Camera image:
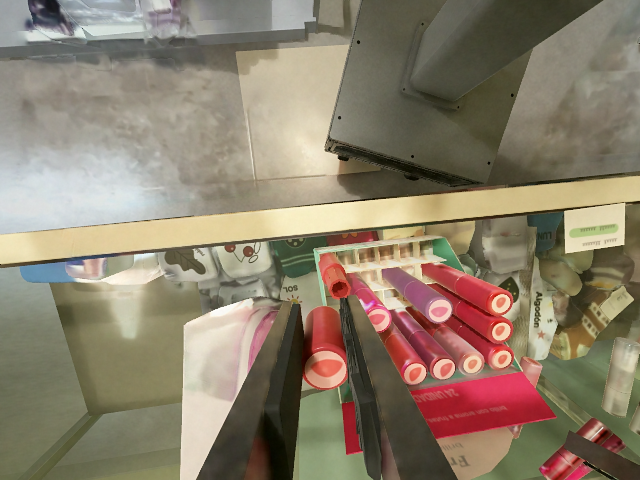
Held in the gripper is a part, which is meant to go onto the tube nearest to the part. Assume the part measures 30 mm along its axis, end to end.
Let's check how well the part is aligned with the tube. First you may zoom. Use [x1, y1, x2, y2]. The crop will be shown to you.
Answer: [270, 260, 430, 420]
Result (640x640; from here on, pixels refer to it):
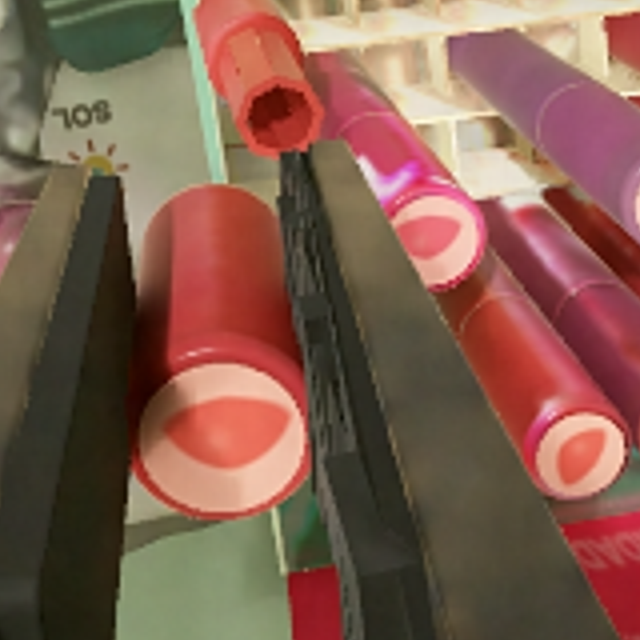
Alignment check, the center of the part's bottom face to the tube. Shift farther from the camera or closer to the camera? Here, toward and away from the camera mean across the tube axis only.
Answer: Closer
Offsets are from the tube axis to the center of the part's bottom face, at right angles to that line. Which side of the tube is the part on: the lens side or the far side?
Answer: the far side
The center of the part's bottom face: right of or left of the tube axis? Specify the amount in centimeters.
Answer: Left, 1.29 cm
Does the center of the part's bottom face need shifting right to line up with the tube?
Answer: Yes
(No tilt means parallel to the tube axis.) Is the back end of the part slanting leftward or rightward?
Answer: It slants leftward.
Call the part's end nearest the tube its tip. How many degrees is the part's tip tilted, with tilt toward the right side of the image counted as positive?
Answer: 4°
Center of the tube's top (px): (280, 118)
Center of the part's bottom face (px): (214, 250)
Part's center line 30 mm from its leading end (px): (221, 437)
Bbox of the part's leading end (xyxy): [141, 181, 288, 317]
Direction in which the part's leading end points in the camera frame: [0.00, -0.16, 0.99]
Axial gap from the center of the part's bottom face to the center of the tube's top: 2.64 cm
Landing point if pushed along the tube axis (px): (198, 157)
